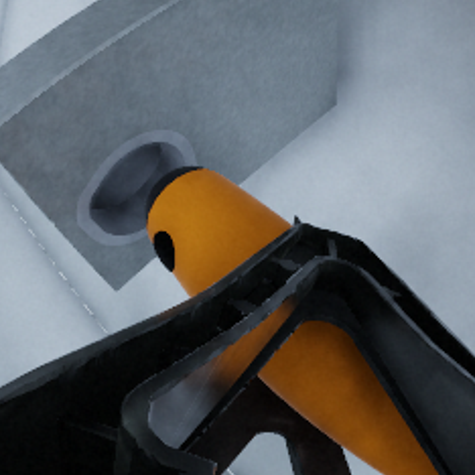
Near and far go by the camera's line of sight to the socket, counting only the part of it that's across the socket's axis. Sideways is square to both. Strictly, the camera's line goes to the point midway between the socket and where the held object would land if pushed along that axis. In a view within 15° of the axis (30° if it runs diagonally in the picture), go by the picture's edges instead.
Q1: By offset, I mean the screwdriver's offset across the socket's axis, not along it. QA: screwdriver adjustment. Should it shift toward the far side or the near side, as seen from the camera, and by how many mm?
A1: Far side, 3.7 mm
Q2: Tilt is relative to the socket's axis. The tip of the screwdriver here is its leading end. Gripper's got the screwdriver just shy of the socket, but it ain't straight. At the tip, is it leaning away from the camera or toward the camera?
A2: Away
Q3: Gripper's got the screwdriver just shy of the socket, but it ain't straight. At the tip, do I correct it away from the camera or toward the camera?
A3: Toward
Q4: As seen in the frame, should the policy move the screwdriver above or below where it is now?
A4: Below
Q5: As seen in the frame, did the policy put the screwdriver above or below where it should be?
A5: Above
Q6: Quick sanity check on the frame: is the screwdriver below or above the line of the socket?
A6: Above
